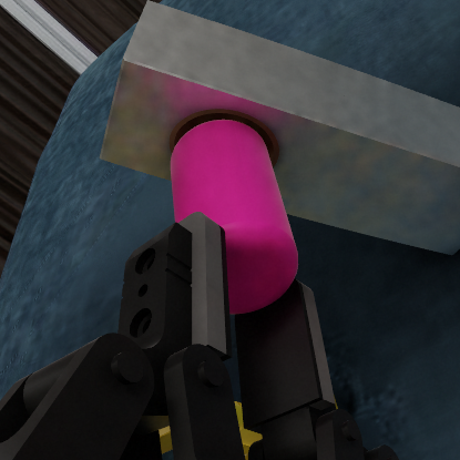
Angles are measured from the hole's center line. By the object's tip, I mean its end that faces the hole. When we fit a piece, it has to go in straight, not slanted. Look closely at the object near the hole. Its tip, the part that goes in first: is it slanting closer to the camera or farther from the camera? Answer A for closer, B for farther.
B

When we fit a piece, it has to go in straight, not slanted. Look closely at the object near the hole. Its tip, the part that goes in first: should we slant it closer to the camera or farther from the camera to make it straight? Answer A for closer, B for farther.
A

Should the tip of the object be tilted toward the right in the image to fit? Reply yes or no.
yes

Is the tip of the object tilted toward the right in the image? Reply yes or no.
no

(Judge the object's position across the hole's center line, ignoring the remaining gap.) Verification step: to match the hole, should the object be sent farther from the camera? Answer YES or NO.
YES

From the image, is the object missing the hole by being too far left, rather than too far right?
Yes
